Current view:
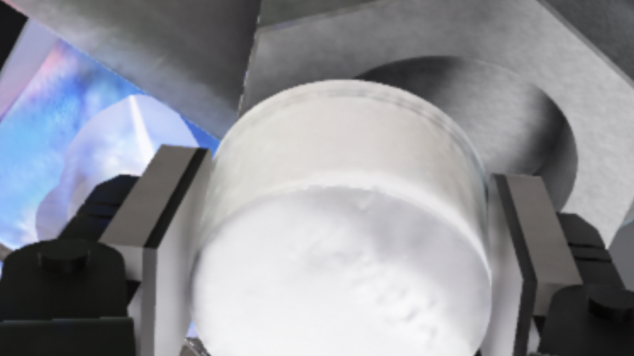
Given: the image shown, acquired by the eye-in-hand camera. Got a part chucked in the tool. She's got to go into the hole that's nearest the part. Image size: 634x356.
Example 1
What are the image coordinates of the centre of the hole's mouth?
(436, 170)
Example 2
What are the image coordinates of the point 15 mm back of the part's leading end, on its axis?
(342, 267)
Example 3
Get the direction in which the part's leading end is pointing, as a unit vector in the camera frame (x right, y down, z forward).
[0.04, -0.53, 0.85]
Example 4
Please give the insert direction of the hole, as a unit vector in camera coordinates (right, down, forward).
[0.05, -0.62, 0.79]
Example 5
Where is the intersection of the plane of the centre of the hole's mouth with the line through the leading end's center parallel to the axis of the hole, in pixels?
(349, 165)
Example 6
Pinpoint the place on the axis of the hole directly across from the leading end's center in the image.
(437, 205)
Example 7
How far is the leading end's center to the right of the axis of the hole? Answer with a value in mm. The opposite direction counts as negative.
-13.1
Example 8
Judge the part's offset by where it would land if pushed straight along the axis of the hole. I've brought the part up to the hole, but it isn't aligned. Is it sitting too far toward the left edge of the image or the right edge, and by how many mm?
The left edge, 13.1 mm
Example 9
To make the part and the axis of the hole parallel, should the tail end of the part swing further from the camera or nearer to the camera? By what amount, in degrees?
6° further
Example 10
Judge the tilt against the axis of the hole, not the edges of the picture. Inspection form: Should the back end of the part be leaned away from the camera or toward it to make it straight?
The back end should be leaned 6° away from the camera.
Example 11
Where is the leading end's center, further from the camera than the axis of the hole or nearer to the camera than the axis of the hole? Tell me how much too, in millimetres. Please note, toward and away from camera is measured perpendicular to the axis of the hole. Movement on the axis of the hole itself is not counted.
0.5 mm nearer
